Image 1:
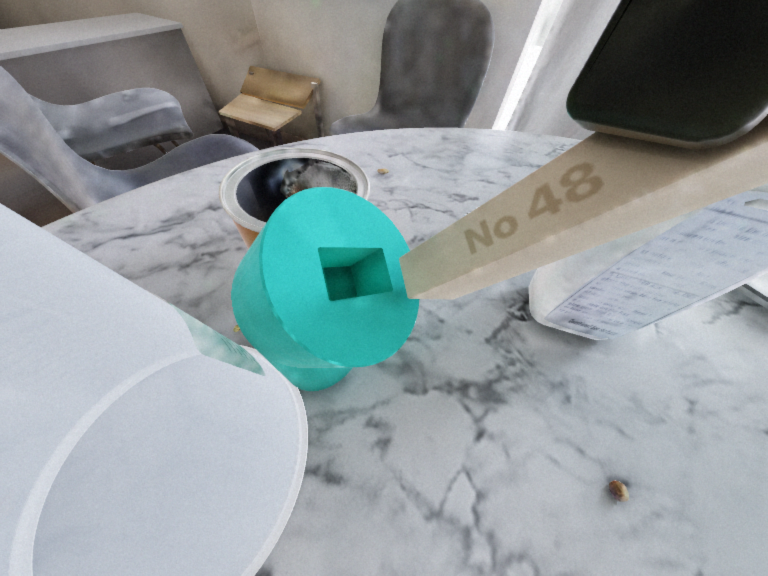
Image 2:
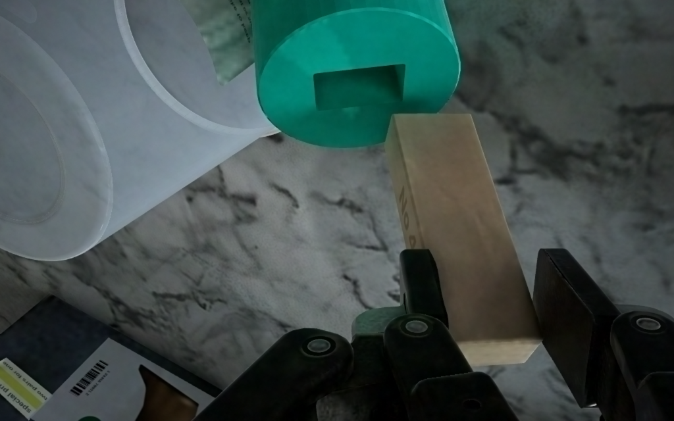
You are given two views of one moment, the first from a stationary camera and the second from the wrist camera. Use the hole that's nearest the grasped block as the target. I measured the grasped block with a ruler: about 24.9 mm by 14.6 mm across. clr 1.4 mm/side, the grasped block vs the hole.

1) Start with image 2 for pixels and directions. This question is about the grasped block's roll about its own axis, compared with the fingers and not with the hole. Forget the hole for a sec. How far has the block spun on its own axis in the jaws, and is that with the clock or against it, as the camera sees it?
7 degrees with the clock
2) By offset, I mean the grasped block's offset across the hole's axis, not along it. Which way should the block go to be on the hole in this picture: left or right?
left
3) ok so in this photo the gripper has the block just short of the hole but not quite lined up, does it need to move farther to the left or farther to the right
farther to the left
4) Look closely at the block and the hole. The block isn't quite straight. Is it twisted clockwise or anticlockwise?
clockwise
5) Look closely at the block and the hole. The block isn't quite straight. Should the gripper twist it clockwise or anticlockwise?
anticlockwise
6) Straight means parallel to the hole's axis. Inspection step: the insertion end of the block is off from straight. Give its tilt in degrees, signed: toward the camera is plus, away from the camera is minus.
-5°
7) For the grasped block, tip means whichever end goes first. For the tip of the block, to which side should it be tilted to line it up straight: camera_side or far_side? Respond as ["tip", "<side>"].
["tip", "camera_side"]
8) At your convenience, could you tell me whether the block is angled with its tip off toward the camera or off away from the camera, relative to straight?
Away
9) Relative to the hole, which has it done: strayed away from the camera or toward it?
away
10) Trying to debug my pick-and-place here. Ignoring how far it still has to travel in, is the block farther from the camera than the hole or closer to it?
Farther
